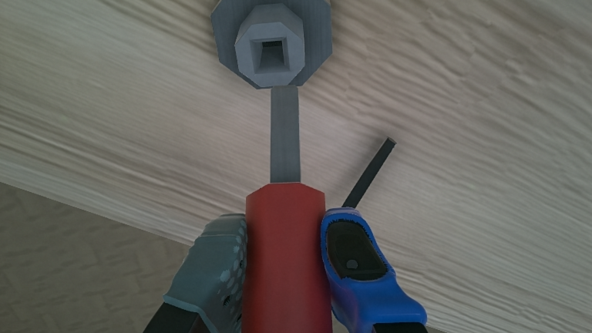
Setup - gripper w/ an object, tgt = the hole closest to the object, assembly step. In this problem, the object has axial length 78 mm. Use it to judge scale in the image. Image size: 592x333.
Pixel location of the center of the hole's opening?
[270, 55]
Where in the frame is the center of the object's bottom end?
[285, 91]
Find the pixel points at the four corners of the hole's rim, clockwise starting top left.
[250, 41], [285, 38], [288, 70], [255, 72]
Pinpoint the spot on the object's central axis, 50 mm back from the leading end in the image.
[287, 260]
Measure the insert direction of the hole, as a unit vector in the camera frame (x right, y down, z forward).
[0.01, -0.60, 0.80]
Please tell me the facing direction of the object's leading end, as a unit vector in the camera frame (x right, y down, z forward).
[-0.02, -0.87, 0.50]
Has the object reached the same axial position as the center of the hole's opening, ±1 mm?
no
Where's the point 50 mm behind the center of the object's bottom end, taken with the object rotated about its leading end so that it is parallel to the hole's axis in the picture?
[278, 208]
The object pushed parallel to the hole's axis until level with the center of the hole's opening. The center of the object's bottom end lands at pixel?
[287, 42]
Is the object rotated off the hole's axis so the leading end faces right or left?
left
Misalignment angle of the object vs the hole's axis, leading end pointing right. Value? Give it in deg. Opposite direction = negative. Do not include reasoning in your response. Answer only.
-4
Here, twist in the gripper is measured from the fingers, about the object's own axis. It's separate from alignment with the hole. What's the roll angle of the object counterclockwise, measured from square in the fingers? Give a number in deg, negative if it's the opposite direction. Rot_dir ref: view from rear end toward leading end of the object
-2
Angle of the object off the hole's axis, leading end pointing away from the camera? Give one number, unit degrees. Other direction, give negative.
-23
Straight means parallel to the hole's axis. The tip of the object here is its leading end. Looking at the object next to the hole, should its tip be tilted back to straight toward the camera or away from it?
Its tip should be tilted back away from the camera.
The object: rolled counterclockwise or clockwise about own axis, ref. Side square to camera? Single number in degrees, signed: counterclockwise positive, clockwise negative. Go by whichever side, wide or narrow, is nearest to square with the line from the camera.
+4
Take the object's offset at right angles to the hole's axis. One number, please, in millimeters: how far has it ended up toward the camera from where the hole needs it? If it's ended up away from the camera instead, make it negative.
+6 mm
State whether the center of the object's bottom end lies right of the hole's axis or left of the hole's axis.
right
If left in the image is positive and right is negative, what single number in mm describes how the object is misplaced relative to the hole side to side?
-6 mm
